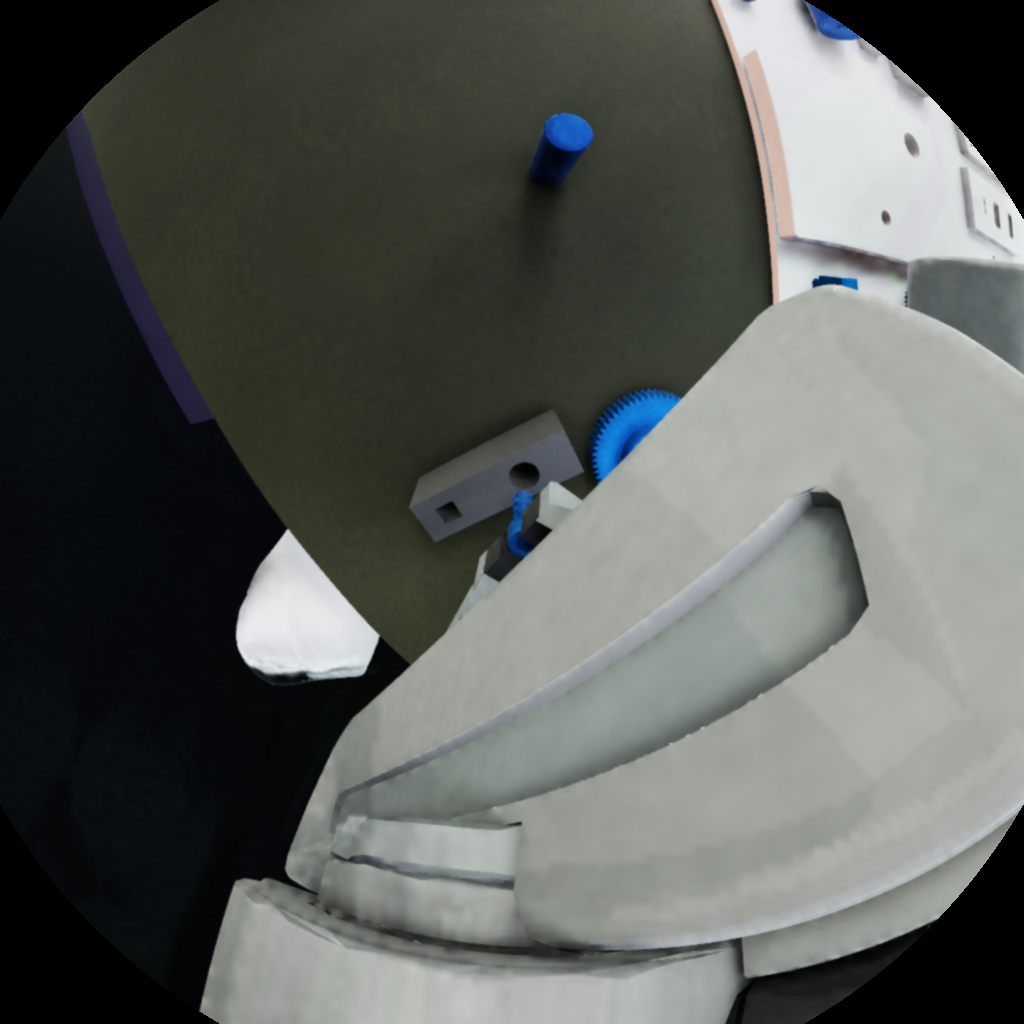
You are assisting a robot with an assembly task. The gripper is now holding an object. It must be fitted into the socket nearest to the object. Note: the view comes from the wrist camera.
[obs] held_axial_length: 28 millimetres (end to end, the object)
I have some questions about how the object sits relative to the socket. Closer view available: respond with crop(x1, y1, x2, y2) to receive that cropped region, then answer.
crop(480, 450, 580, 550)
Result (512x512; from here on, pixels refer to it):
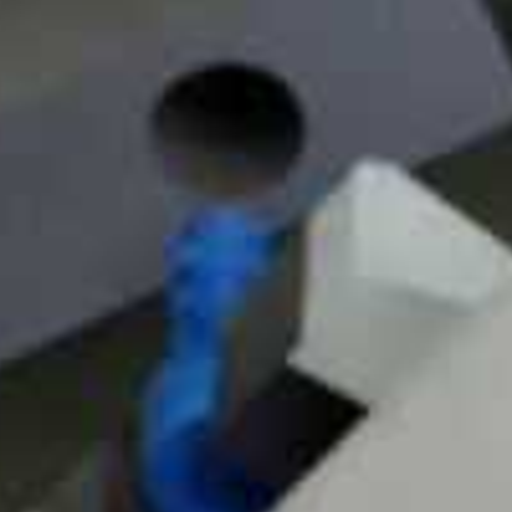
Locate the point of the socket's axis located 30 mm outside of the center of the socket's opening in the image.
[257, 318]
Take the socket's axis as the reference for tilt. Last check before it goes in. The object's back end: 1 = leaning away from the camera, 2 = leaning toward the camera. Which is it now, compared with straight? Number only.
1
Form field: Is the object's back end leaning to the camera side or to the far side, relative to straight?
The back end leans 3° to the far side.
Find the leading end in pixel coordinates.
[223, 254]
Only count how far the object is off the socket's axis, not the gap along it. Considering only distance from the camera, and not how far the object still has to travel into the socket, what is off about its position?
It is too far from the camera
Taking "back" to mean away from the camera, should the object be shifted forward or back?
forward
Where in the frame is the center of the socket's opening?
[226, 132]
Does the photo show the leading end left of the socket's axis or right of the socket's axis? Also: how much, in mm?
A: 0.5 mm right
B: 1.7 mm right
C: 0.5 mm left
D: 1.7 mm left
D
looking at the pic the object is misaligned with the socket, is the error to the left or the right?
to the left
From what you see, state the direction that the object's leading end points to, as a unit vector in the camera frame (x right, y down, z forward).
[-0.02, -0.55, 0.83]
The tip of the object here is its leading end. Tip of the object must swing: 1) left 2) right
1
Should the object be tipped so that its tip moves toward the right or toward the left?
Its tip should move toward the left.
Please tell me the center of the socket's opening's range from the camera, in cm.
17.1 cm
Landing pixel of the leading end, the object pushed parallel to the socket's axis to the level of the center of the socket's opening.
[208, 152]
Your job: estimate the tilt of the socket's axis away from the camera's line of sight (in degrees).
26°
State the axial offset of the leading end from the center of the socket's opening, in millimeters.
17.4 mm
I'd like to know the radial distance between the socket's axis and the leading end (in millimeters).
2.3 mm
